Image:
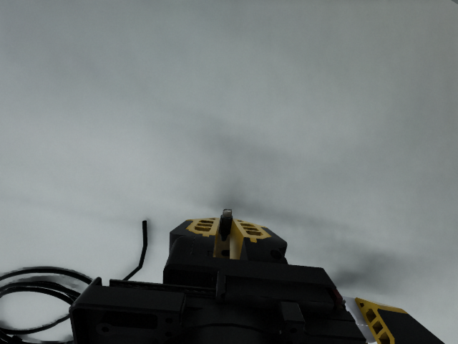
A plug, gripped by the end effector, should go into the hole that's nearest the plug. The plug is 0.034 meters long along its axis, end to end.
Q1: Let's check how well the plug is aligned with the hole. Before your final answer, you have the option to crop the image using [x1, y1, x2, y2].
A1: [170, 180, 270, 280]
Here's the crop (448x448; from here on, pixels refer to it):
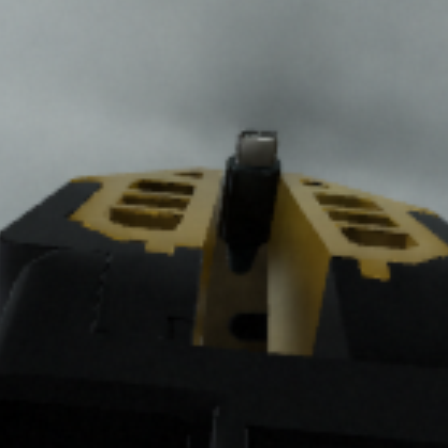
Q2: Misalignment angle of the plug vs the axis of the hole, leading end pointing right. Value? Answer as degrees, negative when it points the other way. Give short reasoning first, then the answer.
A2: Leading end at (239, 266)
30 mm back along its center line: (256, 151)
If it were straight, that would be at (256, 148)
The difference has a component of 0.5 px right
At about 4.94 px/mm, that's 0.5 / 4.94 = 0.1 mm
Its rear end leans asin(0.1 / 30) = 0° that way
Answer: 0
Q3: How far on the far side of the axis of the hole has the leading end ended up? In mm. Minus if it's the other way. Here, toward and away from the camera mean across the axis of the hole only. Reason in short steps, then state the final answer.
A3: Leading end at (239, 266), hole at (259, 326)
Gap along the axis ≈ 12.5 mm
Pushed straight in, it lands at (233, 312)
Its miss has a component of 10.1 px to the far side
Scale that way ≈ 3.56 px/mm
Offset = 10.1 / 3.56 = 2.8 mm
Answer: 2.8
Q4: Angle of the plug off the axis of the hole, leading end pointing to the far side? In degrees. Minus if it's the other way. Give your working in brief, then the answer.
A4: Leading end at (239, 266)
30 mm back along its center line: (256, 151)
If it were straight, that would be at (256, 148)
The difference has a component of 2.4 px to the near side
At about 2.77 px/mm, that's 2.4 / 2.77 = 0.9 mm
Its rear end leans asin(0.9 / 30) = 2° that way, so its leading end points to the far side
Answer: 2
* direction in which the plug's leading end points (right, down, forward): [-0.12, 0.93, 0.35]
